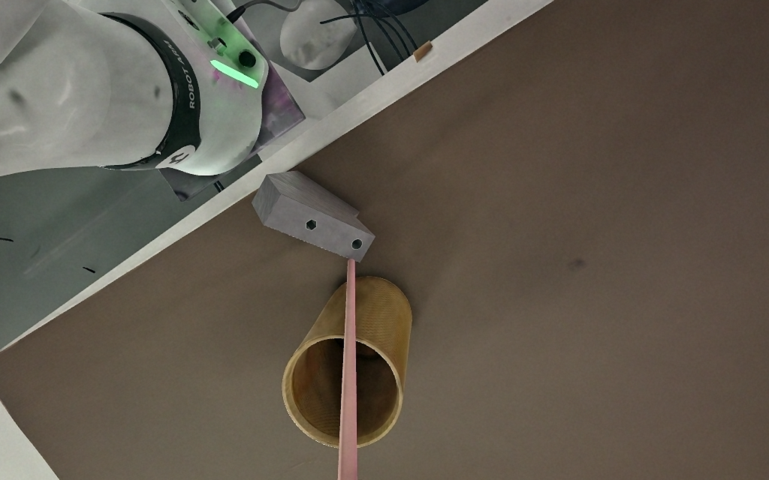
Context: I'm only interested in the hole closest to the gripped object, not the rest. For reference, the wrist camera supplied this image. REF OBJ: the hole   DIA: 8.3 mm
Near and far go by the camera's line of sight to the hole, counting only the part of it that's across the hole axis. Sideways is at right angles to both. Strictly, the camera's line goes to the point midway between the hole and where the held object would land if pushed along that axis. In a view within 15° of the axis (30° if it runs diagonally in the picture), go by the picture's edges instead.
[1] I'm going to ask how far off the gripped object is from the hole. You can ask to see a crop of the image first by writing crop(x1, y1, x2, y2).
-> crop(310, 220, 410, 320)
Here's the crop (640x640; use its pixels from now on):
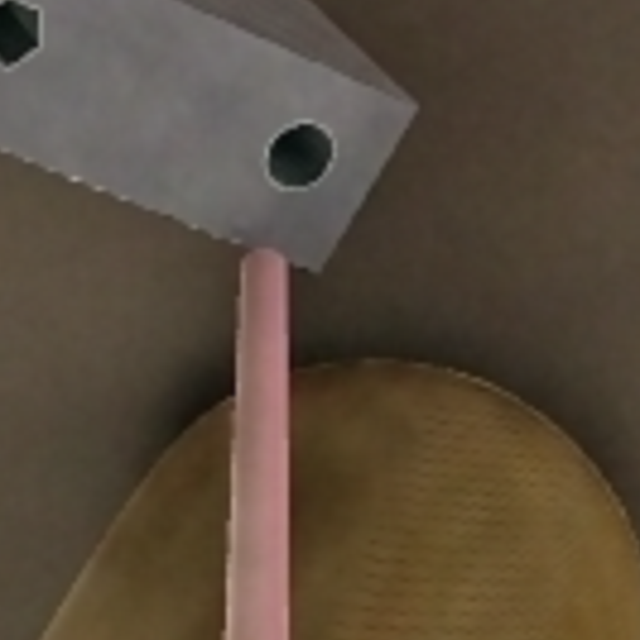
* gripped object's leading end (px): (263, 261)
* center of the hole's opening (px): (300, 156)
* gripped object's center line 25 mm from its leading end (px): (261, 375)
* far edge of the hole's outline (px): (318, 178)
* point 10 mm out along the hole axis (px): (333, 192)
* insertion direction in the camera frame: [-0.43, -0.41, 0.80]
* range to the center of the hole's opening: 32.3 cm
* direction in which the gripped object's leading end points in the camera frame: [-0.06, -0.46, 0.89]
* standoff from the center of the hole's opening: 3.5 mm
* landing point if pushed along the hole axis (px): (252, 248)
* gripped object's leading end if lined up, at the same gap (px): (311, 168)
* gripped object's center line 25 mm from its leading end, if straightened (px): (347, 362)
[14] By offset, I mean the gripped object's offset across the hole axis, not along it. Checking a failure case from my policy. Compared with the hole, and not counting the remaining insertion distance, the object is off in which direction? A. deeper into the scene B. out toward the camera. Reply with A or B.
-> A
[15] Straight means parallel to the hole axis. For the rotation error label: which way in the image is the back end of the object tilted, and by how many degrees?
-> Left, 19°
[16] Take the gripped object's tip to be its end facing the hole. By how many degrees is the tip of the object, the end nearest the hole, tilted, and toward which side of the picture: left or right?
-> 19° to the right
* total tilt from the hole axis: 22 deg
